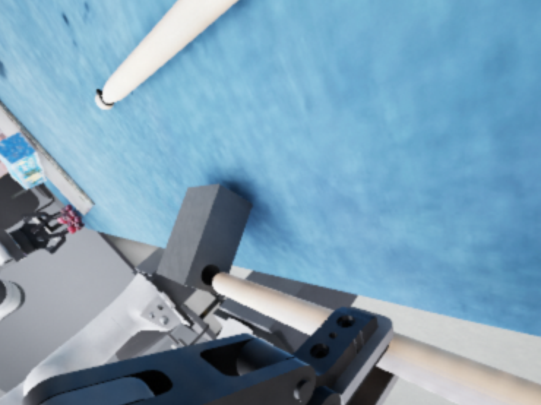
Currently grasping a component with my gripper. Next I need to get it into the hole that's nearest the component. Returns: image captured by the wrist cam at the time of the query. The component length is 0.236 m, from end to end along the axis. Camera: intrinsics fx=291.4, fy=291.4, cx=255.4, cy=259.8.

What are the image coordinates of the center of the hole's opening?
(210, 275)
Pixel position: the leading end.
(218, 281)
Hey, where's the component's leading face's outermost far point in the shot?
(225, 283)
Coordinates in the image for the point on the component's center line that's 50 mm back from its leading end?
(264, 299)
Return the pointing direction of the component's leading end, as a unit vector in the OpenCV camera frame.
[-0.63, -0.16, 0.76]
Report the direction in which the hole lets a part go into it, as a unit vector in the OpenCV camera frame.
[-0.64, -0.13, 0.76]
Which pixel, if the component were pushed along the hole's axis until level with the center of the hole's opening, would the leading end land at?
(214, 279)
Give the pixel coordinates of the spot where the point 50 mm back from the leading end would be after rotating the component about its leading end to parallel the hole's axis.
(265, 297)
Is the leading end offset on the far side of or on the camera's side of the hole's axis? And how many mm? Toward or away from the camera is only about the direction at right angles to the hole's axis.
Far side, 5 mm
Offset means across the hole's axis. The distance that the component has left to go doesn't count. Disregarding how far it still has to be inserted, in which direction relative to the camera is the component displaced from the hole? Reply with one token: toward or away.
away
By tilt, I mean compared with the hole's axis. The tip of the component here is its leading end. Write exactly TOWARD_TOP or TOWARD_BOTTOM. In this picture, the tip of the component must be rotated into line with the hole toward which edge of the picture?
TOWARD_BOTTOM
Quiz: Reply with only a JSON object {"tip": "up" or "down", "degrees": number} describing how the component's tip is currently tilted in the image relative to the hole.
{"tip": "up", "degrees": 2}
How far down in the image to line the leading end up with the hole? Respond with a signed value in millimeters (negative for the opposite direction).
-2
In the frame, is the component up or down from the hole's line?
It's down from the line in the frame.
